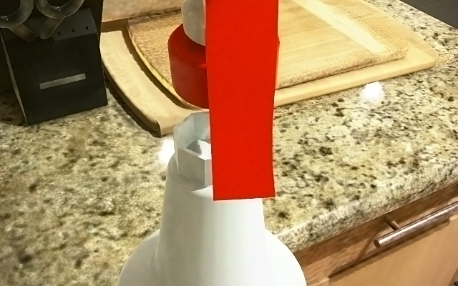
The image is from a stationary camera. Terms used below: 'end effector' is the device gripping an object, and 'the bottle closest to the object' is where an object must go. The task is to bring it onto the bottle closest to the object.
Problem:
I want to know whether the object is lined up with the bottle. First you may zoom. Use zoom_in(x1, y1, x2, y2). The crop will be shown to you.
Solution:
zoom_in(80, 0, 340, 260)
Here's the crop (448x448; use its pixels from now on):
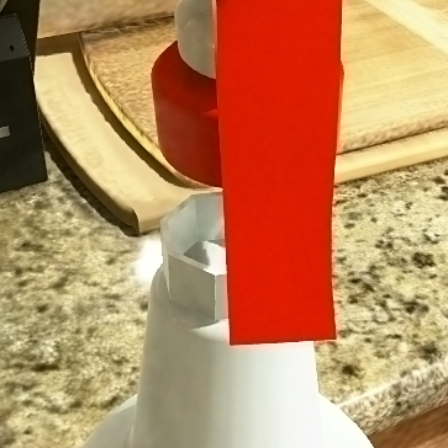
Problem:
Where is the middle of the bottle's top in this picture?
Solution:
(229, 229)
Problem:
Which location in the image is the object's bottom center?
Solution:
(248, 133)
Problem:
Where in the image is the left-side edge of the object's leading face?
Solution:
(158, 134)
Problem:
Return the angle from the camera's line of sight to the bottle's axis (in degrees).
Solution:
52.3 degrees
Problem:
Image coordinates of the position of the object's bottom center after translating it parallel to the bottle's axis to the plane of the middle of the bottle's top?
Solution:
(246, 219)
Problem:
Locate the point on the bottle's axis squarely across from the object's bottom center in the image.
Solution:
(230, 142)
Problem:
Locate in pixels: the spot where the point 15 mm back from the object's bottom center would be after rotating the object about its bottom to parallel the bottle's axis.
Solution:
(250, 57)
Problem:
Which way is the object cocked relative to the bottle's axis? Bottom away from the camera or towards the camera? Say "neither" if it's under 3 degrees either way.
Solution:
Away
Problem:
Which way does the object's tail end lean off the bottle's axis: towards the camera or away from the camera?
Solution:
Towards
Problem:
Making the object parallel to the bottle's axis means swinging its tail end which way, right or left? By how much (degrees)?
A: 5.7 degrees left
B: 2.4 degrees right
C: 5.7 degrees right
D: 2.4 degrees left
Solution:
B
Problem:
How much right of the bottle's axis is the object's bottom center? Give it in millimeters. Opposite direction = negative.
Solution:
3.4
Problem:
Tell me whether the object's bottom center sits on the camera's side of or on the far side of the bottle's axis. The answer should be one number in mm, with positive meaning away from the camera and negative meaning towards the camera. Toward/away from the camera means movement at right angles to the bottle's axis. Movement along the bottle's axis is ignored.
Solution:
3.2
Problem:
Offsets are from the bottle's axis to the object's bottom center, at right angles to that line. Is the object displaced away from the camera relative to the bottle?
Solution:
Yes
